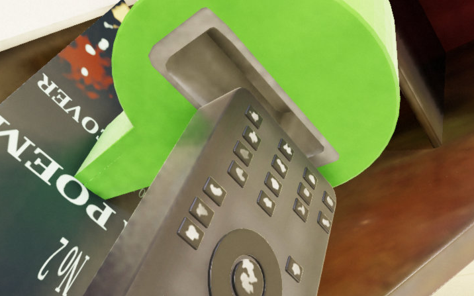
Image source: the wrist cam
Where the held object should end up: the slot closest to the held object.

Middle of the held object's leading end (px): x=269, y=149
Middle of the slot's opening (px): x=246, y=108
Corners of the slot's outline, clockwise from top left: x=159, y=64, x=215, y=23, x=327, y=150, x=268, y=172
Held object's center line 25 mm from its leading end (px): x=249, y=202
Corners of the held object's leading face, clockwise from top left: x=200, y=107, x=246, y=83, x=336, y=189, x=288, y=201
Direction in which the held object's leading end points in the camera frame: [0.33, -0.67, 0.66]
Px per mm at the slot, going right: 2.9
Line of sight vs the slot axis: 42.5°
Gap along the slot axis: 2.4 mm

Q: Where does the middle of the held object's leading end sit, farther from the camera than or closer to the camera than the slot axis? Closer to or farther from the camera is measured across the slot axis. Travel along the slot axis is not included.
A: Farther

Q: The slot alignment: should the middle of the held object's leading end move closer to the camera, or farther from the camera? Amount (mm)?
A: 13.8 mm closer

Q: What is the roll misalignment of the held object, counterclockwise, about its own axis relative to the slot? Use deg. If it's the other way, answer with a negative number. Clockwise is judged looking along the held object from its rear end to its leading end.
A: 0.6

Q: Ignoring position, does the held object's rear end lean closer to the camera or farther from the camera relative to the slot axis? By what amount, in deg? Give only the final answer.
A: 0.9° farther

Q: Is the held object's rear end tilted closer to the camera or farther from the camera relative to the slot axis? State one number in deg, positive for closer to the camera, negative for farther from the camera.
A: -0.9

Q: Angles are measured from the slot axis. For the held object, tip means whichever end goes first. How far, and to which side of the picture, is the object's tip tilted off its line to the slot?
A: 5.8° to the right

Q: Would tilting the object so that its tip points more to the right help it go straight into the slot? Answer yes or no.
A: no
